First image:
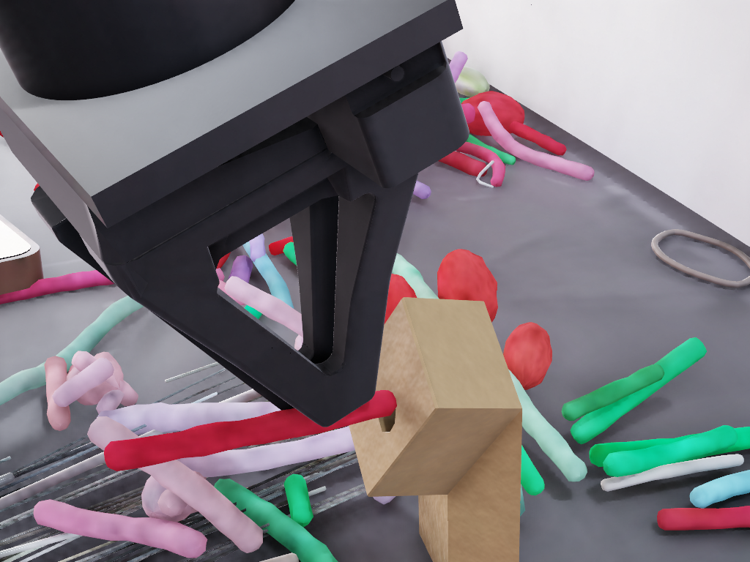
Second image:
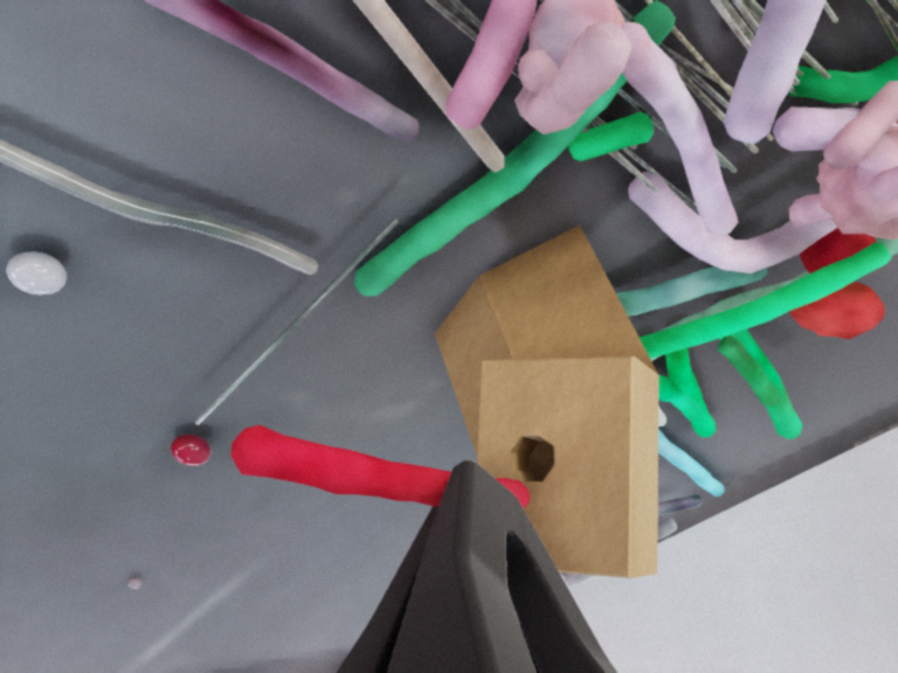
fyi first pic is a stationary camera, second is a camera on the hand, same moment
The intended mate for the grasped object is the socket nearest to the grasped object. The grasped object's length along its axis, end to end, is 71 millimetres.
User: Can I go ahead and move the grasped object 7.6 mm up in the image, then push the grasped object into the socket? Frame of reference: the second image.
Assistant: Not yet. Swing the grasped object's back end 11° closer to the camera, pivoting on its leading end. Then make that move, and push it straight in.
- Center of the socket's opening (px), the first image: (386, 413)
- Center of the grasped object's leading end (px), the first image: (393, 401)
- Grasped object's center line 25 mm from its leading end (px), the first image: (299, 419)
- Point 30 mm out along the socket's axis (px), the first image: (270, 413)
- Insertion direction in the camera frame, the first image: [0.89, 0.05, 0.45]
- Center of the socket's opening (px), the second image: (532, 458)
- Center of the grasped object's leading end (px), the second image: (521, 496)
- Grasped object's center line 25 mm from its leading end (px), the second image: (445, 483)
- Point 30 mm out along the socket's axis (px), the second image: (470, 443)
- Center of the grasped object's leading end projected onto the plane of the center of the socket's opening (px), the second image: (524, 497)
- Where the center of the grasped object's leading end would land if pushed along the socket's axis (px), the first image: (400, 401)

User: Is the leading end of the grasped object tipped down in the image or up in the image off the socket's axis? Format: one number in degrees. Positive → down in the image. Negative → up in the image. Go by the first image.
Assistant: -10

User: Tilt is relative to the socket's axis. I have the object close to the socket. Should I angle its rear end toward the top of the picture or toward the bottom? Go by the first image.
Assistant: Top

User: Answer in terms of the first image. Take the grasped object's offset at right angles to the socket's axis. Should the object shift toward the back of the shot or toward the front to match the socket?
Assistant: Toward the back

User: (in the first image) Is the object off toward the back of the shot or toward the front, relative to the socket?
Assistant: Toward the front
